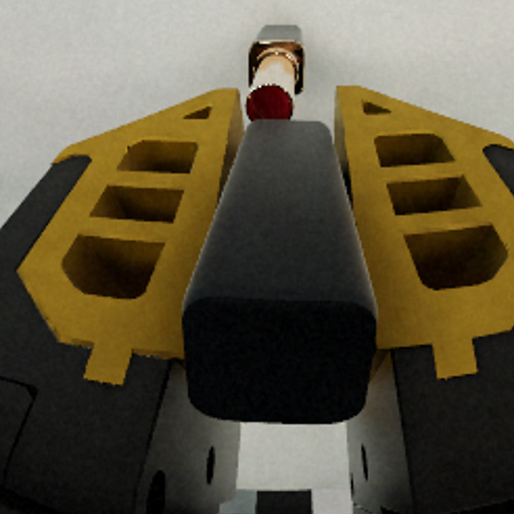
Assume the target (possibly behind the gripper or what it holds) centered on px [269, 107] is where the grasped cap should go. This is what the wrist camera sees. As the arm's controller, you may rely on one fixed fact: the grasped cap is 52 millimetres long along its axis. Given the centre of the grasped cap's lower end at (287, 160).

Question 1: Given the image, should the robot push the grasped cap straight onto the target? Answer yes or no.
No. Tilt the grasped cap's back end 2 degrees to the far side, pivoting on its leading end. Move the grasped cap 0.4 cm left and 0.7 cm to the near side. Then push it straight on.
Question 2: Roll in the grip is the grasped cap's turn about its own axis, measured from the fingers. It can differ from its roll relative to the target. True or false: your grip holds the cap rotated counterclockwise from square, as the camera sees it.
False
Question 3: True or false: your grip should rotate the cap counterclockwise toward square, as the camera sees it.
True
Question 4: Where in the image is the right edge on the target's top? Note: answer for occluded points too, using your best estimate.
(294, 109)
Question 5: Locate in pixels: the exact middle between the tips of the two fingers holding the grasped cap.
(287, 101)
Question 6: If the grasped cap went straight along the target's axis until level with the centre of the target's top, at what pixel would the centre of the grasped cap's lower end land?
(287, 142)
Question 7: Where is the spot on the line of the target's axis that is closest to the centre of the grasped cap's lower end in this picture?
(266, 122)
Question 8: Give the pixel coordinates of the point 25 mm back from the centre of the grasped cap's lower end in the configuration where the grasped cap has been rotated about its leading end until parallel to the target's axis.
(284, 231)
